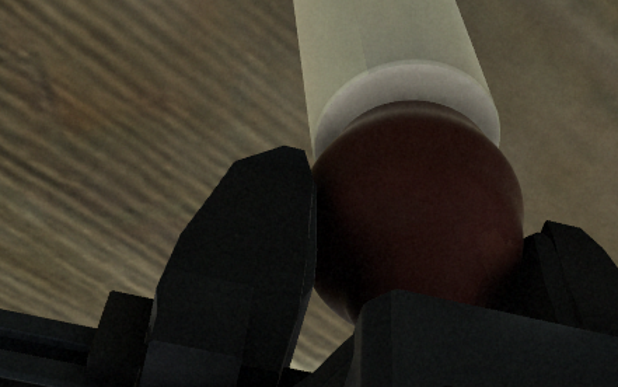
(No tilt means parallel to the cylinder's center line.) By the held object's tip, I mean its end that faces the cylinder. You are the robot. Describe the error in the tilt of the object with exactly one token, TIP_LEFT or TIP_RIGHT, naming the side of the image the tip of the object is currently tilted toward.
TIP_RIGHT

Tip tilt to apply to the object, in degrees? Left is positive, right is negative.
+8°

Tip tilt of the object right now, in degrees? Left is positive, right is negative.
-8°

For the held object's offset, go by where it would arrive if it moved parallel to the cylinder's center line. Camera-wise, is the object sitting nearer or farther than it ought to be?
farther

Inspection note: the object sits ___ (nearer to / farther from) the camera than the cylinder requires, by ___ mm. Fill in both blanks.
Farther from, 1.7 mm
